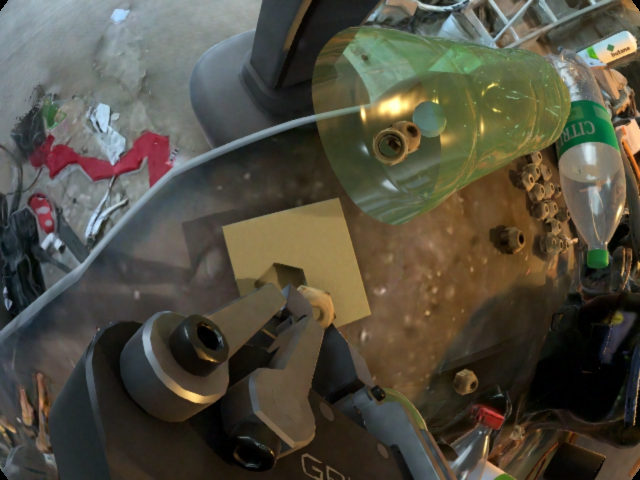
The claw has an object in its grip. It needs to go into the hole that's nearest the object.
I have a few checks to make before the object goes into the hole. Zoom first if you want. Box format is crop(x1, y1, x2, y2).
crop(200, 230, 380, 410)
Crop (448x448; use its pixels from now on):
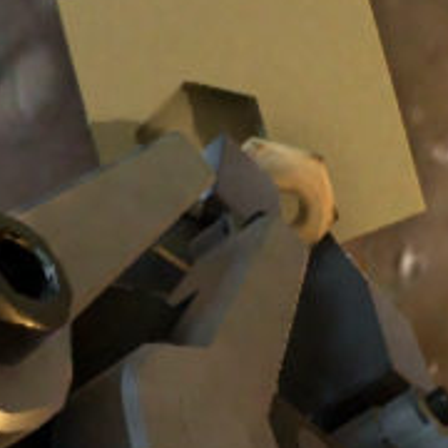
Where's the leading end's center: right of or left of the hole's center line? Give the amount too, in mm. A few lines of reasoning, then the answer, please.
Leading end at [267, 195], hole at [205, 149]
Gap along the axis ≈ 8.6 mm
Pushed straight in, it lands at [260, 190]
Its miss has a component of 54.3 px right
Scale that way ≈ 4.27 px/mm
Offset = 54.3 / 4.27 = 12.7 mm
Answer: 12.7 mm right
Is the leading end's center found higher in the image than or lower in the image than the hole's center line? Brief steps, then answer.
Leading end at [267, 195], hole at [205, 149]
Gap along the axis ≈ 8.6 mm
Pushed straight in, it lands at [260, 190]
Its miss has a component of 41.8 px down in the image
Scale that way ≈ 4.26 px/mm
Offset = 41.8 / 4.26 = 9.8 mm
Answer: lower
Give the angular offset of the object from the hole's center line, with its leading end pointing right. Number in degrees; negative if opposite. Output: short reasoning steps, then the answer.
Leading end at [267, 195]
10 mm back along its center line: [276, 205]
If it were straight, that would be at [278, 203]
The difference has a component of 1.8 px left
At about 4.71 px/mm, that's 1.8 / 4.71 = 0.4 mm
Its back end leans asin(0.4 / 10) = 2° that way, so its leading end points right
Answer: 2
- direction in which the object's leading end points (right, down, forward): [-0.22, 0.04, 0.97]
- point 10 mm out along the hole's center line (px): [211, 153]
